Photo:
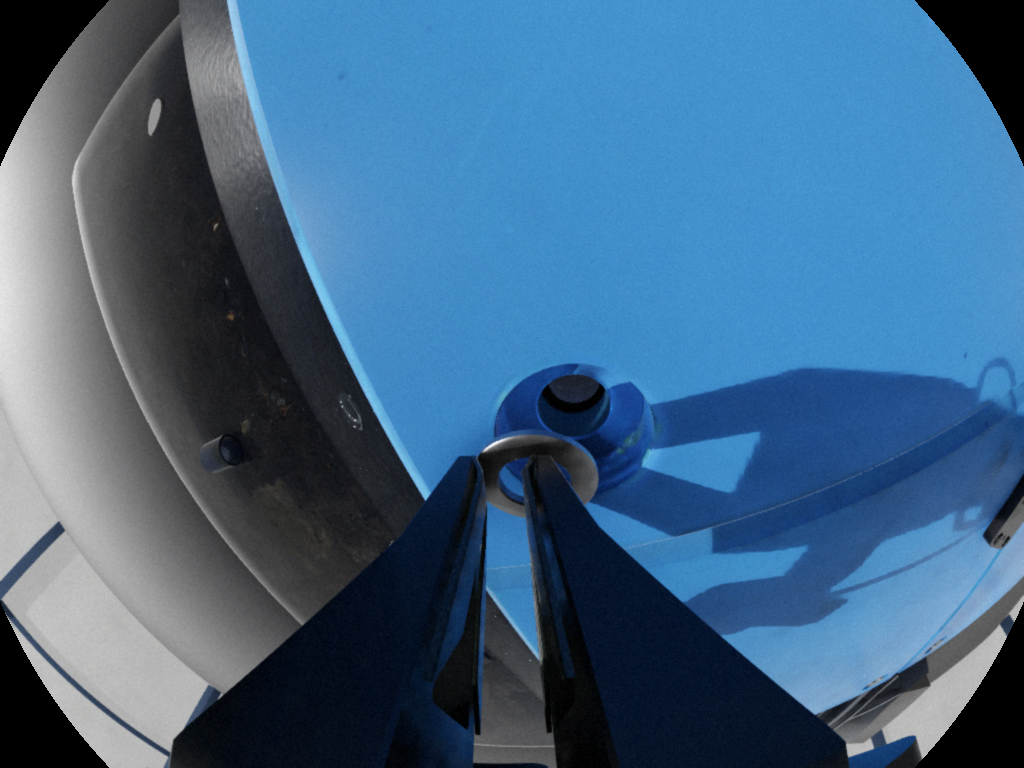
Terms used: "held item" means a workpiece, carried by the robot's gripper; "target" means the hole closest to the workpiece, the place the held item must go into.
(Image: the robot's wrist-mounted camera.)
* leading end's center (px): (535, 475)
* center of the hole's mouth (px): (575, 438)
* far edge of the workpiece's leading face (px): (535, 512)
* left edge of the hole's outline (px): (494, 435)
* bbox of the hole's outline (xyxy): [495, 364, 653, 497]
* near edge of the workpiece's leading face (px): (535, 428)
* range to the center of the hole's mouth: 9.6 cm
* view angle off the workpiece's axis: 47°
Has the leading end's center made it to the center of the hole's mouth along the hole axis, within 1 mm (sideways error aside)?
no
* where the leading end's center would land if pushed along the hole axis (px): (537, 456)
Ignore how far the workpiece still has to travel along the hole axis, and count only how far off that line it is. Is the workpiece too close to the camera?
No.
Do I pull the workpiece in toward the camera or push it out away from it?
Pull it in toward the camera, 6.0 mm.
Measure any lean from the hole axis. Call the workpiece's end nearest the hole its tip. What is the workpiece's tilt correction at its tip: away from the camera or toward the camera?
The tip needs 8° away from the camera.
